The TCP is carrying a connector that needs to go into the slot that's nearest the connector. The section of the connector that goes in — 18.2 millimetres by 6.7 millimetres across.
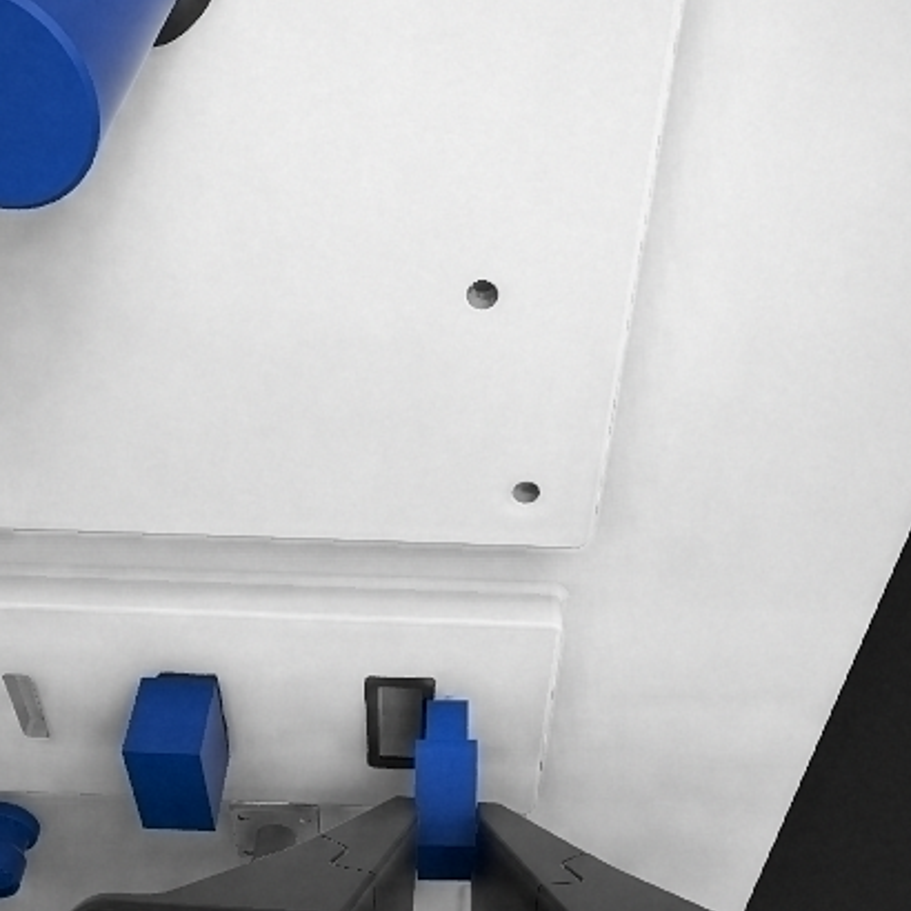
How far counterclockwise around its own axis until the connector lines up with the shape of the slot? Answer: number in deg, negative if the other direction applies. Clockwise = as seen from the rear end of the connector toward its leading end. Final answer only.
-4
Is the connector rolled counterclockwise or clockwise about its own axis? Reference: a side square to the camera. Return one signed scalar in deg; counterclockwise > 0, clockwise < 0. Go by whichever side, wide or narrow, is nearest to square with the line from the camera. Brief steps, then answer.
Across its leading end, its midline runs from (429, 736) to (468, 736)
Square to the camera, that would run from (429, 736) to (468, 737)
So it's rolled about 2° counterclockwise
Final answer: 2
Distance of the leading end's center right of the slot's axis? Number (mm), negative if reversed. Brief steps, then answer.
Leading end at (448, 736), slot at (399, 725)
Gap along the axis ≈ 2.3 mm
Pushed straight in, it lands at (449, 726)
Its miss has a component of 49.3 px right
Scale that way ≈ 5.85 px/mm
Offset = 49.3 / 5.85 = 8.4 mm
Final answer: 8.4
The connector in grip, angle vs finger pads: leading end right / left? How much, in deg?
0 degrees
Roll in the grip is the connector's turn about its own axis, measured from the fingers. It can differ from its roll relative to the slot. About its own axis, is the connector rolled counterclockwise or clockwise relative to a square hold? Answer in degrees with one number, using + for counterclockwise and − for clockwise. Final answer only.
5
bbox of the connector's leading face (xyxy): [426, 700, 469, 770]
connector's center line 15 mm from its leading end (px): (447, 807)
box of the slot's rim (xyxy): [377, 686, 422, 761]
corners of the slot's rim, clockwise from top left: (377, 686), (422, 688), (420, 761), (378, 759)
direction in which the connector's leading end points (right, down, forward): [0.05, -0.73, 0.68]
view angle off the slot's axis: 50 degrees
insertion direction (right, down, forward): [0.05, -0.75, 0.66]
